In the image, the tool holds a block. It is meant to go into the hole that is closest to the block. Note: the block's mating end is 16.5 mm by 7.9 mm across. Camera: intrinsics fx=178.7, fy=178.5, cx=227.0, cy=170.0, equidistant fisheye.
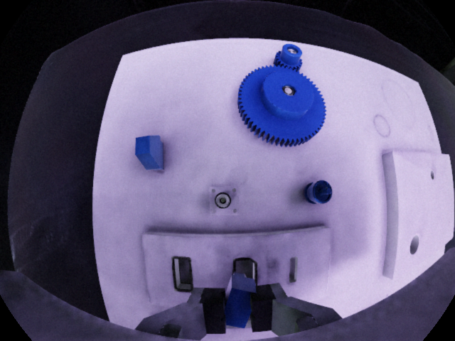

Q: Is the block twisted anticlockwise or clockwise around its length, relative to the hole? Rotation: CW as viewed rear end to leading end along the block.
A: Clockwise
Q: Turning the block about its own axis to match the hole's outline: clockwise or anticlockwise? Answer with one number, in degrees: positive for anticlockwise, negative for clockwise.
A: 16
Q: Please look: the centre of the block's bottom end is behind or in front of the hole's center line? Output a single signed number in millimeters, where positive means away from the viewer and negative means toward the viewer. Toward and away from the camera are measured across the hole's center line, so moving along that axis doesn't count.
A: 3.8
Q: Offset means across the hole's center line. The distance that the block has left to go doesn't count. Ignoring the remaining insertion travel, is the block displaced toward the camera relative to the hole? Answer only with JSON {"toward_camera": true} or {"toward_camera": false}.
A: {"toward_camera": false}
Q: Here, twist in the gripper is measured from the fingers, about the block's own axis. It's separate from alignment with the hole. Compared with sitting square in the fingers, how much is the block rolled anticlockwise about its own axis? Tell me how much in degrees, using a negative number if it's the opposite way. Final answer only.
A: -18
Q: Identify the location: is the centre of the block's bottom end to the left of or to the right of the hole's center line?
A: Left
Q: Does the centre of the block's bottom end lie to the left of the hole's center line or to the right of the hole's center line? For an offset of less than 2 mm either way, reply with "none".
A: Left
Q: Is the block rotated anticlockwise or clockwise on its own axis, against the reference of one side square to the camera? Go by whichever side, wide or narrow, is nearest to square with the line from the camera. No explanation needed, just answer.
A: Clockwise
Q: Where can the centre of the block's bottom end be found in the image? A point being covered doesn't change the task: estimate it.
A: (236, 284)
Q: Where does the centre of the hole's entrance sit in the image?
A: (245, 275)
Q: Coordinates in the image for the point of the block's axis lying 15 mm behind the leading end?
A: (237, 297)
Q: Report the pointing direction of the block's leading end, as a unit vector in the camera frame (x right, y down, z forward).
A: [0.03, 0.17, 0.98]
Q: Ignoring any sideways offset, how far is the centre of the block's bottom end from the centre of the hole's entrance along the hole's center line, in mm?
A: 2.7 mm
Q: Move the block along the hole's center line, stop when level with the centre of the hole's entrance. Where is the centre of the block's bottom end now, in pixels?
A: (236, 282)
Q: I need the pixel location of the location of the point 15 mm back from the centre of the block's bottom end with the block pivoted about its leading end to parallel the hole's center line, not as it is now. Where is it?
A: (237, 297)
